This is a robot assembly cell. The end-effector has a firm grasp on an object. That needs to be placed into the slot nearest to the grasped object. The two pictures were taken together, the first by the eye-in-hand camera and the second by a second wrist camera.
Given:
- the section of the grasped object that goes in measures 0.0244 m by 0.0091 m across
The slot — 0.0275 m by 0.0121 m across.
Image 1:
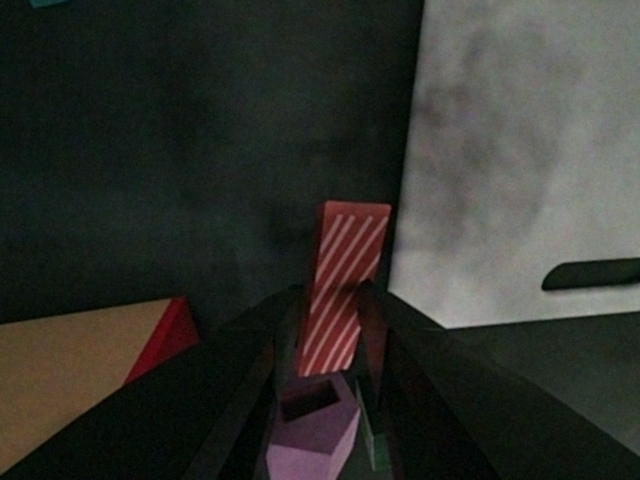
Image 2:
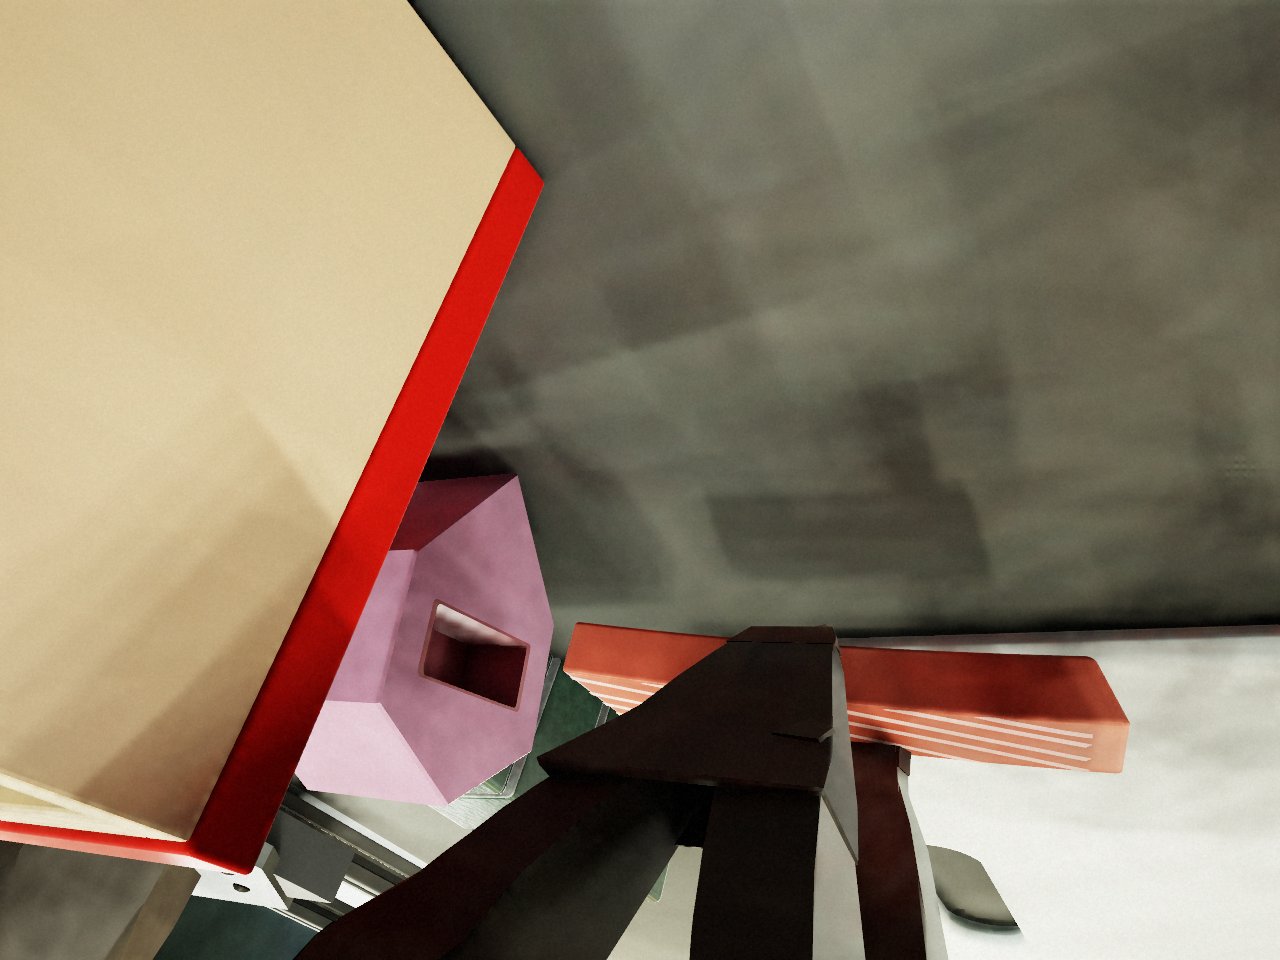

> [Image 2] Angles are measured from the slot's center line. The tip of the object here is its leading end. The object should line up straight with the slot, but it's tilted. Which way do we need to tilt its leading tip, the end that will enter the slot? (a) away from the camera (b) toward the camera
a
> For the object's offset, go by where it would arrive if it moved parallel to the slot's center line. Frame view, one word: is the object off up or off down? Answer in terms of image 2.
down
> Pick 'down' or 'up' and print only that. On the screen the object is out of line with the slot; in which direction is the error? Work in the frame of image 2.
down
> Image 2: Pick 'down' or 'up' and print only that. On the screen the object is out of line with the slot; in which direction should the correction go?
up
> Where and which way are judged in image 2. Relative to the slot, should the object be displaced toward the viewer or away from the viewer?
Toward the viewer
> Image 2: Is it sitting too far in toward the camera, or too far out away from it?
Too far out away from it
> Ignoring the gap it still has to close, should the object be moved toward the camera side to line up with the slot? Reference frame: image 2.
Yes
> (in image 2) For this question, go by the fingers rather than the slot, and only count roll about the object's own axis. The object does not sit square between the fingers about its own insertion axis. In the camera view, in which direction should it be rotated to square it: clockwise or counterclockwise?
Clockwise
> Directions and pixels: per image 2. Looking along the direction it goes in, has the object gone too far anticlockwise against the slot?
No
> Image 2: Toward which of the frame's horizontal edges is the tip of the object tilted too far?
Toward the top edge
